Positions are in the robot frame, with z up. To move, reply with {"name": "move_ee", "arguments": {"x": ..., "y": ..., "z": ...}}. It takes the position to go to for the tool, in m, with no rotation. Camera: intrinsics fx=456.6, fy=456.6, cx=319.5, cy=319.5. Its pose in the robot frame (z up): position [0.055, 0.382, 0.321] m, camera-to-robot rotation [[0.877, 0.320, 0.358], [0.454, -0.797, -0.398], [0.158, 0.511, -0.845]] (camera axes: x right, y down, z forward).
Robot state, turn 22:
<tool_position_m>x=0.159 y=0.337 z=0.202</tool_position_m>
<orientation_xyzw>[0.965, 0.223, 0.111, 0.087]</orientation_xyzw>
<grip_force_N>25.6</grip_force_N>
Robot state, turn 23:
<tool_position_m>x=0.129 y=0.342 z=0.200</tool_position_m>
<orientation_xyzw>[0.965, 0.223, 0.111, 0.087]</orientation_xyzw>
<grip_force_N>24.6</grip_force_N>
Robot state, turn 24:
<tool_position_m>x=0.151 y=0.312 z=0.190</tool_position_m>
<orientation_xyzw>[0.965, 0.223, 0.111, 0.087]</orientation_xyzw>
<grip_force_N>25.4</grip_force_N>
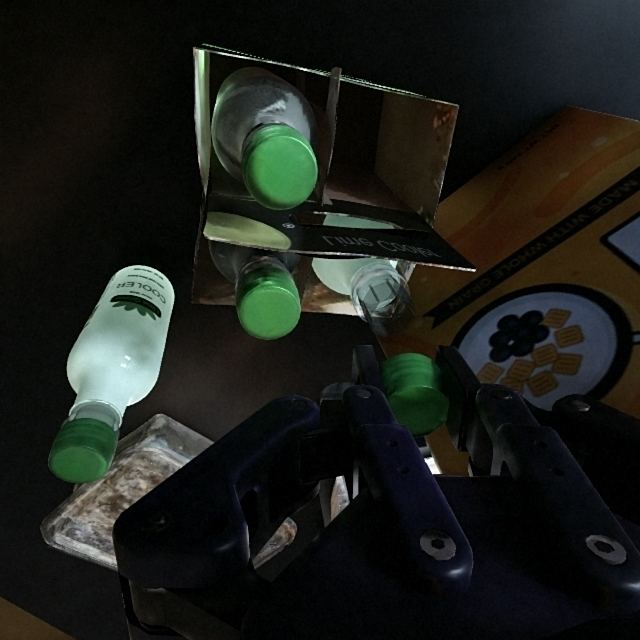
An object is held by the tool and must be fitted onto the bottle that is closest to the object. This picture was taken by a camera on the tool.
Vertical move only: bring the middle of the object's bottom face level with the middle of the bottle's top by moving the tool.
{"name": "move_ee", "arguments": {"x": 0.151, "y": 0.312, "z": 0.159}}

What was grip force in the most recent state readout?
25.4 N

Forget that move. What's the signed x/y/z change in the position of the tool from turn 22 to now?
x=-0.008 y=-0.025 z=-0.012
